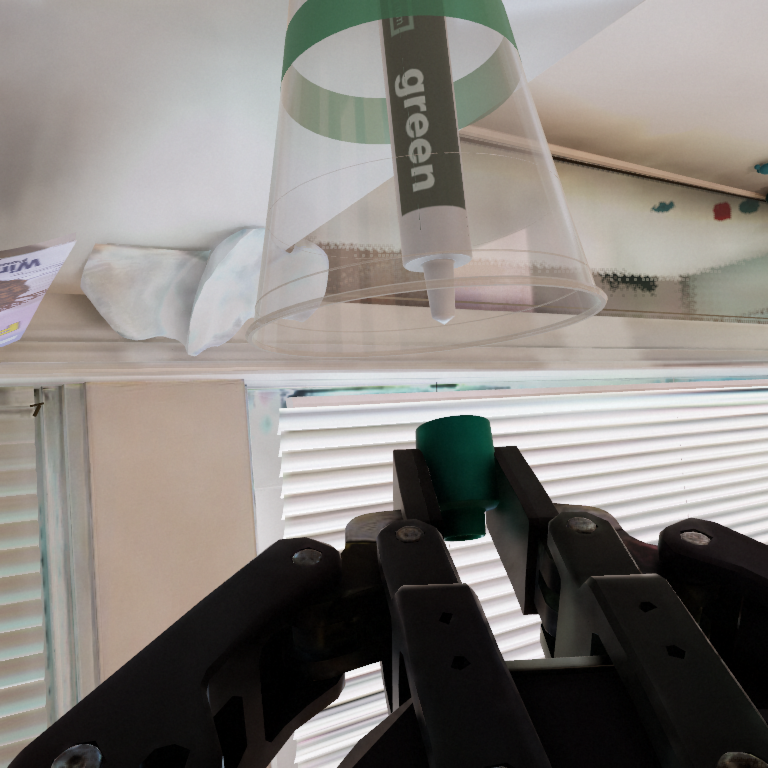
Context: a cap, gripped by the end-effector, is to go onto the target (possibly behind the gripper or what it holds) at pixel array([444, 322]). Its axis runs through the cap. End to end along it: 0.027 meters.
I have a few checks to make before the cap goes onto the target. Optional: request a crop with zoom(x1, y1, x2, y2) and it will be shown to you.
zoom(320, 260, 620, 560)
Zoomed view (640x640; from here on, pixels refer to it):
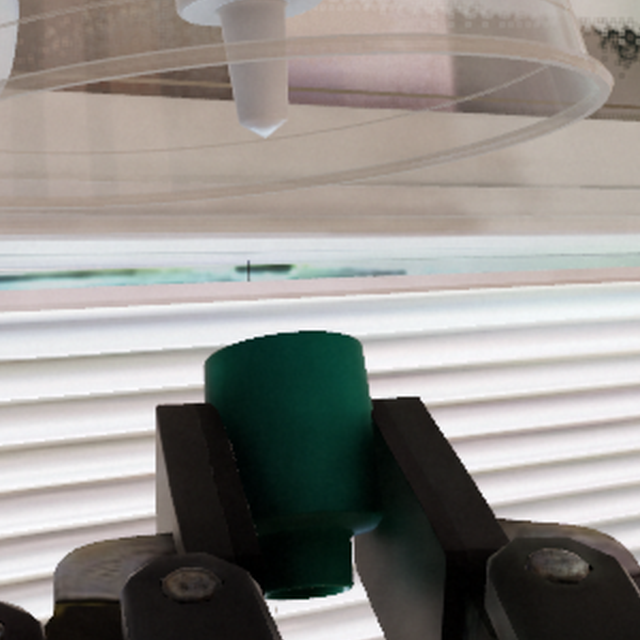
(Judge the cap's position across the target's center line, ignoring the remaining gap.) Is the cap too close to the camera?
Yes.
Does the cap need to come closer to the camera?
No.
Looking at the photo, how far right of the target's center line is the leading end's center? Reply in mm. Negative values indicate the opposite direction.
-0.6
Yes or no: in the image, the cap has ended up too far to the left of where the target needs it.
Yes
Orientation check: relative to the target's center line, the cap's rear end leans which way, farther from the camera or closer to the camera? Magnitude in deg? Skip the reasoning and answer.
Closer, 16°
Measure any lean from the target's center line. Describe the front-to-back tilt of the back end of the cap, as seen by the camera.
Leaning toward the camera
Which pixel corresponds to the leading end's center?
(281, 352)
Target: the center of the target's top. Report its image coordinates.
(264, 133)
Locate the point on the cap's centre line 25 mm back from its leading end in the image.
(302, 572)
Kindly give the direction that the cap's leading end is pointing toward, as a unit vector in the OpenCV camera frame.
[-0.06, -0.93, 0.36]
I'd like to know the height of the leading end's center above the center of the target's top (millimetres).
26.4 mm
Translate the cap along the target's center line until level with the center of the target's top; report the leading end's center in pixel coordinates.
(258, 125)
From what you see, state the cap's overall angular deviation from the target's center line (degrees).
16°
